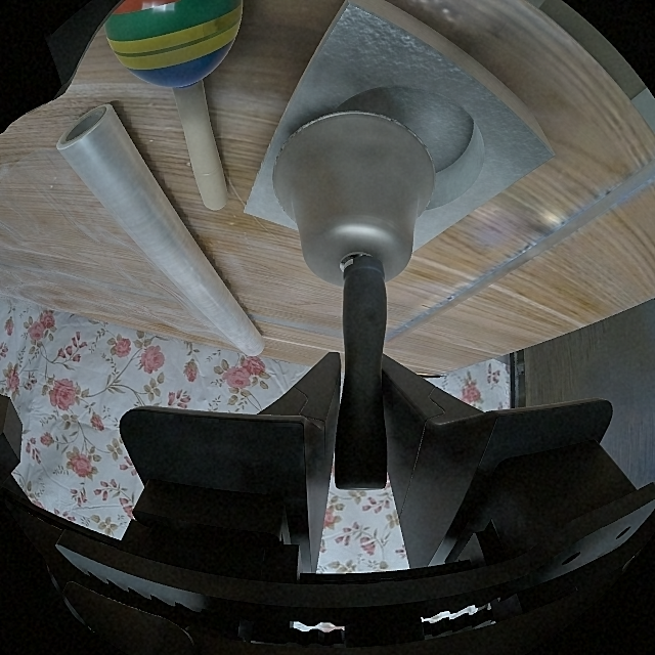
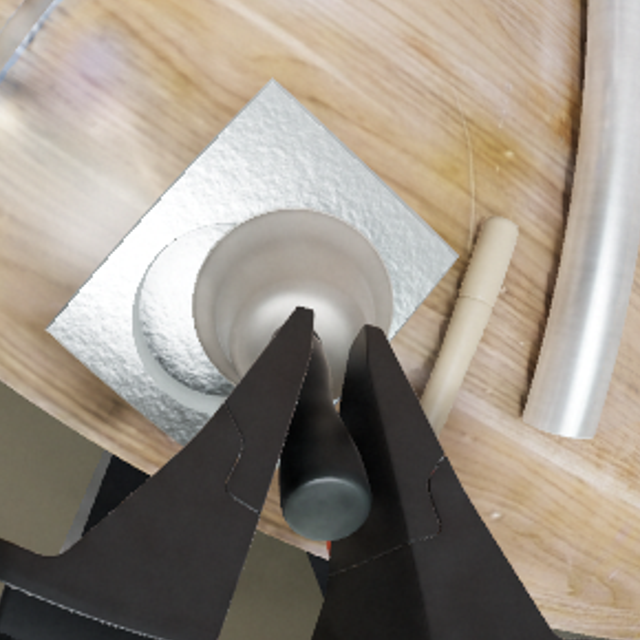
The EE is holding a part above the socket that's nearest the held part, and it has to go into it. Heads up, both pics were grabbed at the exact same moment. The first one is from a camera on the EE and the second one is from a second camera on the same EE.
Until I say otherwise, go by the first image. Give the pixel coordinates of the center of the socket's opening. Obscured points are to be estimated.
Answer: [401, 158]
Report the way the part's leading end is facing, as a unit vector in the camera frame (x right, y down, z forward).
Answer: [0.03, -0.88, 0.48]
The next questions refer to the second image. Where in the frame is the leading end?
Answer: [293, 308]
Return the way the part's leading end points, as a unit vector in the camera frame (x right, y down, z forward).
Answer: [-0.03, -0.08, 1.00]
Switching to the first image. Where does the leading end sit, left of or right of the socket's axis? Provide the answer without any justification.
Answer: left
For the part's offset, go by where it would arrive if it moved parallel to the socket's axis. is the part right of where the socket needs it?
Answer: no
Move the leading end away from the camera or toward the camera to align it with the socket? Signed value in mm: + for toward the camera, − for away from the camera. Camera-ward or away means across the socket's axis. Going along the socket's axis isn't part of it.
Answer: +10.4
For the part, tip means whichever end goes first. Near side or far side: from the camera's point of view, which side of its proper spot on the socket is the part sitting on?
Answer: Far side
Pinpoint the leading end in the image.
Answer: [354, 183]
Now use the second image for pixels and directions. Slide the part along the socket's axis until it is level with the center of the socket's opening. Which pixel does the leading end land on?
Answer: [289, 305]
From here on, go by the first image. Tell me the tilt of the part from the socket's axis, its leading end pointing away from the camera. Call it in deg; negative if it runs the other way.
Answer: +8
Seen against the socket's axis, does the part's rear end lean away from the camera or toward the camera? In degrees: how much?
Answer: toward, 8 degrees
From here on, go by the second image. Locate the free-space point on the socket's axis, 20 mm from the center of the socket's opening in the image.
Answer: [233, 330]
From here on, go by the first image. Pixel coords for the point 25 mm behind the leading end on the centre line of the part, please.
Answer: [356, 217]
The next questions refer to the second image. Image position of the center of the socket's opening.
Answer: [230, 322]
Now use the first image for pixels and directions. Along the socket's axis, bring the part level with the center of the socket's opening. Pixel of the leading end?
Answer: [355, 172]
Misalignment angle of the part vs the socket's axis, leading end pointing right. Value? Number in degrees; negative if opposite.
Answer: -6
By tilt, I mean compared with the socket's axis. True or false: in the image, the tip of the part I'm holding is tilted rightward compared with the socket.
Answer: False
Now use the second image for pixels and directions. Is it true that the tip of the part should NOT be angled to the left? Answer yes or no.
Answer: no
